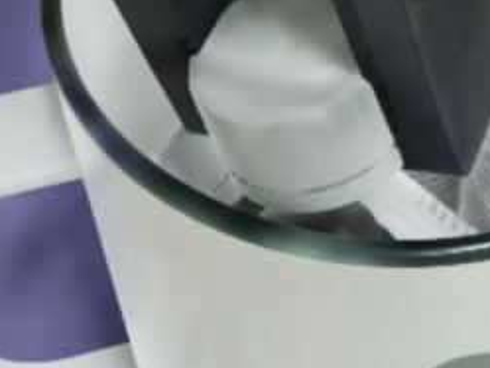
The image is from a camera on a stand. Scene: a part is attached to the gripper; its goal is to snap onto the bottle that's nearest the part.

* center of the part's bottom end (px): [323, 133]
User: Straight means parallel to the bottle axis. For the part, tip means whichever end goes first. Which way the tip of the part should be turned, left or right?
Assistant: It should be turned to the left.
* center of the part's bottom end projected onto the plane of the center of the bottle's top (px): [329, 245]
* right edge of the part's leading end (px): [423, 111]
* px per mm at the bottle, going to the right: 8.5
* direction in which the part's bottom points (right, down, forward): [0.22, 0.67, 0.71]
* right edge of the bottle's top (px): [383, 239]
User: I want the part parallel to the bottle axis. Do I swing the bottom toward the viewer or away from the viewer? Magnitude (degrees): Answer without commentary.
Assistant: 4.9 degrees away
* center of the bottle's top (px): [314, 244]
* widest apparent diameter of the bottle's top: 137 px
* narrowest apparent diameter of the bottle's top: 114 px
